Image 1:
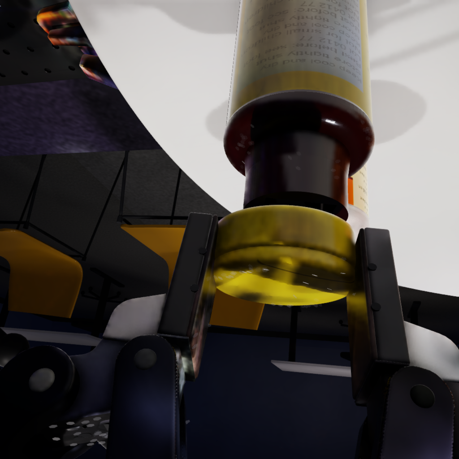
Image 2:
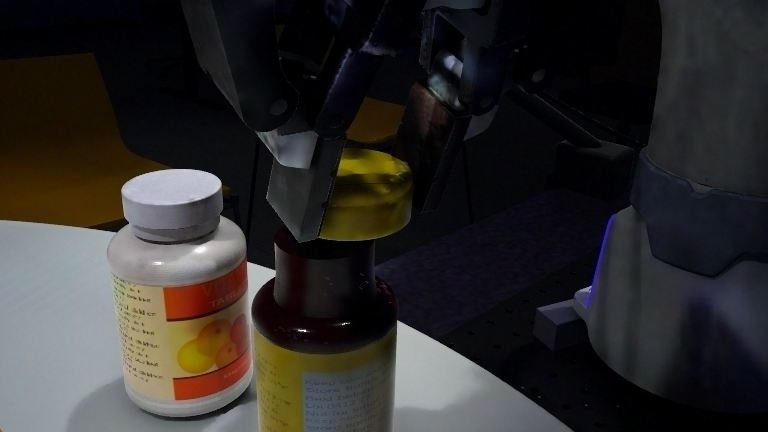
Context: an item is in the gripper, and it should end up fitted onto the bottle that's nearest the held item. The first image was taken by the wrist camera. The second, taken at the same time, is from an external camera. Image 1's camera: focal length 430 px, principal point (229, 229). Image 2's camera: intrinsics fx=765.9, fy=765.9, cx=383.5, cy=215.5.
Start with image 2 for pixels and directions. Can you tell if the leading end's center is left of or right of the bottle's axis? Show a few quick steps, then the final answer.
Leading end at (347, 212), bottle at (324, 237)
Gap along the axis ≈ 10.8 mm
Pushed straight on, it lands at (347, 243)
Its miss has a component of 22.9 px right
Scale that way ≈ 3.09 px/mm
Offset = 22.9 / 3.09 = 7.4 mm
=> Right
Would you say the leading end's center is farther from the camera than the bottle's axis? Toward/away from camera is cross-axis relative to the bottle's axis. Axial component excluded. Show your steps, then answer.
Image 2: leading end at (347, 212), bottle at (324, 237)
Image 1: leading end at (283, 237), bottle at (294, 216)
Let g be the gap along the axis, d the offset away from image 2's camera, and s the offset to the right in image 2
s ≈ 7.4 mm
In image 2 it looks 7.6 mm out along the axis: 0.9 g + 0.43 d - 0.01 s = 7.6
In image 1 it looks -3.0 mm across the axis (right is positive): -0.6 d - 0.8 s = -3.0
Solving: g = 10.9 mm, d = -4.9 mm
=> No
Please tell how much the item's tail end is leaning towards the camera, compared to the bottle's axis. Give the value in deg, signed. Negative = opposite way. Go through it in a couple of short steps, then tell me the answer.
If it were straight, the item would be seen about 66° from end-on
It's seen about 65° from end-on
Its tail end leans 66 - 65 = 1° closer to the camera, so its leading end points farther from the camera
=> 1
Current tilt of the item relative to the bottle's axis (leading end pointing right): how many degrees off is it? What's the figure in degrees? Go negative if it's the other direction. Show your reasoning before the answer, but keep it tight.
Leading end at (347, 212)
10 mm back along its center line: (348, 183)
If it were straight, that would be at (347, 183)
The difference has a component of 0.2 px right
At about 3.22 px/mm, that's 0.2 / 3.22 = 0.1 mm
Its tail end leans asin(0.1 / 10) = 1° that way, so its leading end points left
=> -1
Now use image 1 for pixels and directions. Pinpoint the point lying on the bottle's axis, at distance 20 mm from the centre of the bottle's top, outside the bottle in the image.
(292, 277)
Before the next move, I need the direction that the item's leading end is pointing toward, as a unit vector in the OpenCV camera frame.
[0.09, -0.91, 0.41]
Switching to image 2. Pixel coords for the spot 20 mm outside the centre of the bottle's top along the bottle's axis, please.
(324, 179)
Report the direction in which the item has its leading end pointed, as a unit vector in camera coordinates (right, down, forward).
[-0.03, 0.91, 0.42]
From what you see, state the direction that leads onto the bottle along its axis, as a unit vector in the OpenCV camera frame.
[-0.02, 0.92, 0.40]
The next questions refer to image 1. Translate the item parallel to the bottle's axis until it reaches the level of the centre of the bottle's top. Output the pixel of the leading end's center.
(284, 204)
